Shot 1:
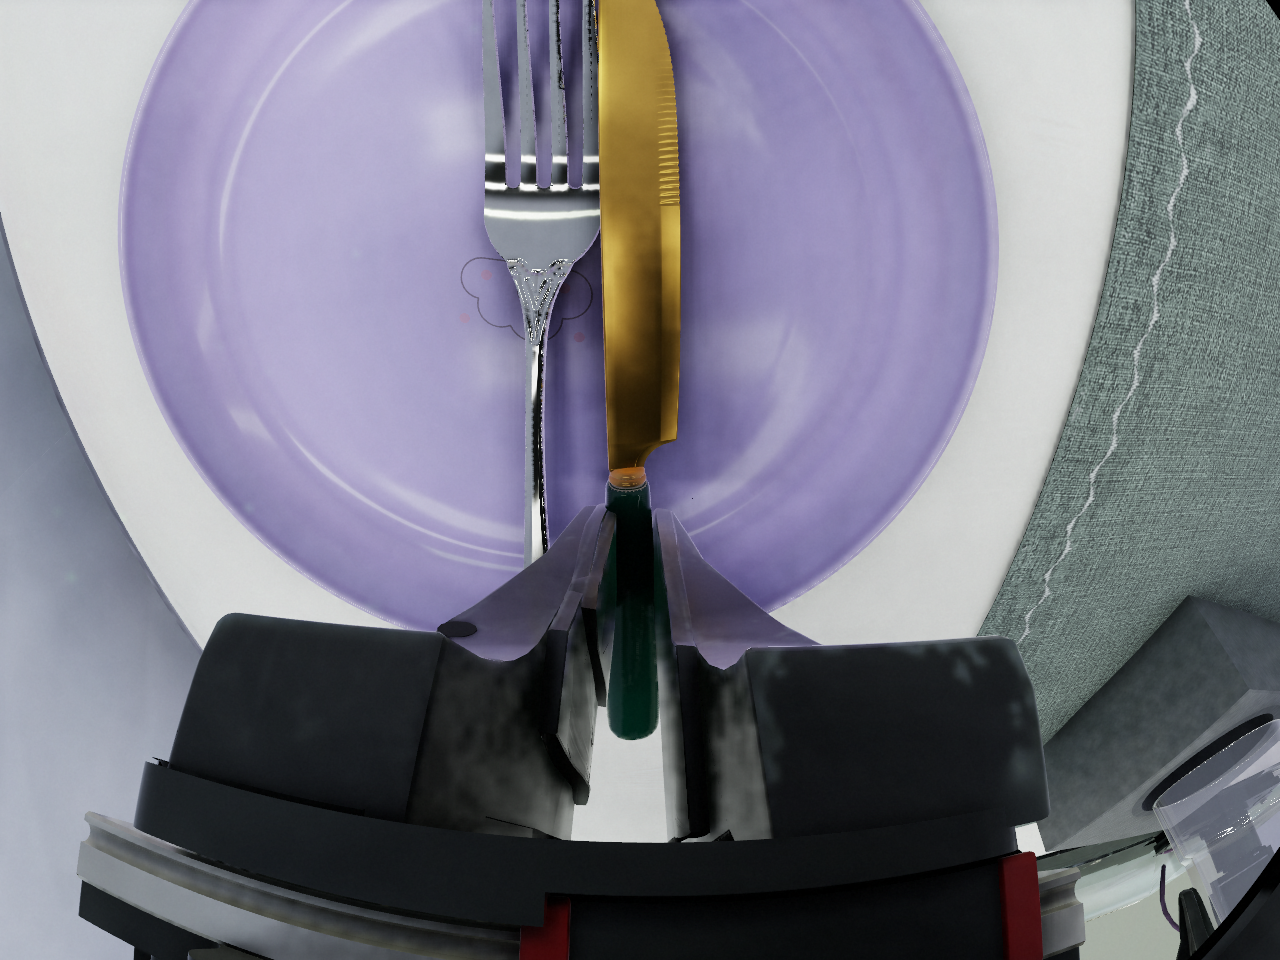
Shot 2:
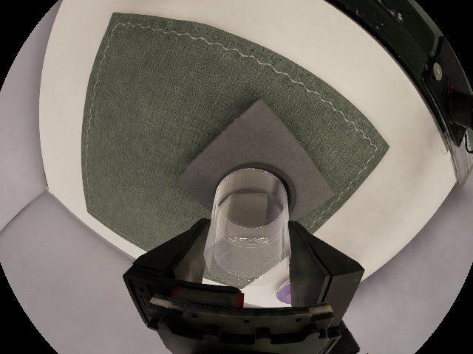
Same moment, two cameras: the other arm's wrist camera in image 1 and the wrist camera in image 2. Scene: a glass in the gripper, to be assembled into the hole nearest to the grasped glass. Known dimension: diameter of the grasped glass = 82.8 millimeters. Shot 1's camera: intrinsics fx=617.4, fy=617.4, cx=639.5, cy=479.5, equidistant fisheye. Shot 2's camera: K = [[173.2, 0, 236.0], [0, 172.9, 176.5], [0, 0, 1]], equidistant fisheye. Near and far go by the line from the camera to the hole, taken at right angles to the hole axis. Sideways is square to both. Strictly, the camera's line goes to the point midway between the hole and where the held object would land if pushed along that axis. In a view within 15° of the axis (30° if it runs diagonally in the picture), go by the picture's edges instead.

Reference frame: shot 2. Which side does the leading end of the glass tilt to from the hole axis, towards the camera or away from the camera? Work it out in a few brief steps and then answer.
Leading end at [251, 201]
50 mm back along its center line: [249, 231]
If it were straight, that would be at [248, 233]
The difference has a component of 2.1 px towards the camera
At about 0.75 px/mm, that's 2.1 / 0.75 = 2.8 mm
Its tail end leans asin(2.8 / 50) = 3° that way, so its leading end points away from the camera
Final answer: Away
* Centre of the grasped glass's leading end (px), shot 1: [1219, 766]
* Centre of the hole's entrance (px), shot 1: [1209, 766]
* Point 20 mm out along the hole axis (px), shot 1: [1224, 797]
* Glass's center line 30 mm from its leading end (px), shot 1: [1240, 816]
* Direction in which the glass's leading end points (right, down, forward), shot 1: [0.01, -0.62, 0.78]
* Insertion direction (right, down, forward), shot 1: [0.03, -0.58, 0.82]
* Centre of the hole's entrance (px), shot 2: [255, 200]
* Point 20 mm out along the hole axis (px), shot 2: [254, 211]
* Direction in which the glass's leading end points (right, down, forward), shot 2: [0.10, -0.41, 0.91]
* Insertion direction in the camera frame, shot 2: [0.11, -0.46, 0.88]
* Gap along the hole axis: 3.4 mm
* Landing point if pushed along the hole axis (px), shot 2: [251, 200]
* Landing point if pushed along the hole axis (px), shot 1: [1216, 761]
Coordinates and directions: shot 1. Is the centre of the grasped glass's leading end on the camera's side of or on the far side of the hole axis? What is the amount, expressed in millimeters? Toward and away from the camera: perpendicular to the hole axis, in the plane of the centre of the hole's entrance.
Far side, 1.9 mm
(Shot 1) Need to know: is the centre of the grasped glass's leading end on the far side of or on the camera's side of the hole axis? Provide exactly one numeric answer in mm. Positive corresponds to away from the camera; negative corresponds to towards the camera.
1.9
